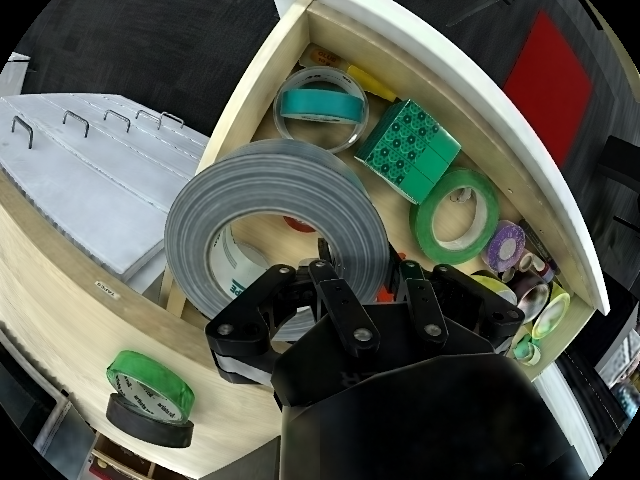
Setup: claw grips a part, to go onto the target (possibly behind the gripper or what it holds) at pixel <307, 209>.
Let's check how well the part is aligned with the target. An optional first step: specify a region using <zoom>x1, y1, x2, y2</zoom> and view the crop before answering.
<zoom>150, 110, 420, 380</zoom>
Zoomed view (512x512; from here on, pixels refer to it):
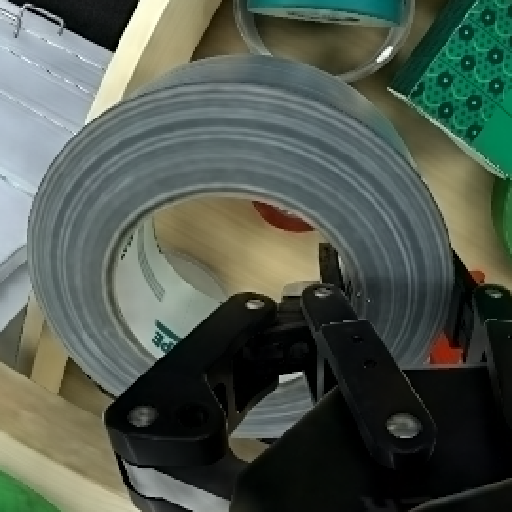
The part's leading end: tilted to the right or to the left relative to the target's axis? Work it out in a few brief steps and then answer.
Leading end at (246, 231)
30 mm back along its center line: (237, 274)
If it were straight, that would be at (234, 264)
The difference has a component of 5.0 px to the right
At about 2.92 px/mm, that's 5.0 / 2.92 = 1.7 mm
Its tail end leans asin(1.7 / 30) = 3° that way, so its leading end points to the left
Final answer: Left
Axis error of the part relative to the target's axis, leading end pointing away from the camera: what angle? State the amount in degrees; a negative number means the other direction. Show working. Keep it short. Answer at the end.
If it were straight, the part would be seen about 24° from end-on
It's seen about 30° from end-on
Its tail end leans 30 - 24 = 6° further from the camera, so its leading end points nearer to the camera
Final answer: -6
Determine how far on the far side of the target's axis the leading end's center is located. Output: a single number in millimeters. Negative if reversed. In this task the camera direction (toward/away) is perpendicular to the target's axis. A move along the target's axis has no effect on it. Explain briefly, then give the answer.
Leading end at (246, 231), target at (298, 188)
Gap along the axis ≈ 74.9 mm
Pushed straight on, it lands at (266, 179)
Its miss has a component of 0.9 px nearer to the camera
Scale that way ≈ 1.75 px/mm
Offset = 0.9 / 1.75 = 0.5 mm
Final answer: -0.5
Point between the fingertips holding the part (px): (385, 267)
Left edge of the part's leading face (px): (82, 194)
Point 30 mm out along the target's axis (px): (295, 206)
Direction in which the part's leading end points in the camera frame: [-0.03, -0.52, 0.85]
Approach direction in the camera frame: [0.00, -0.41, 0.91]
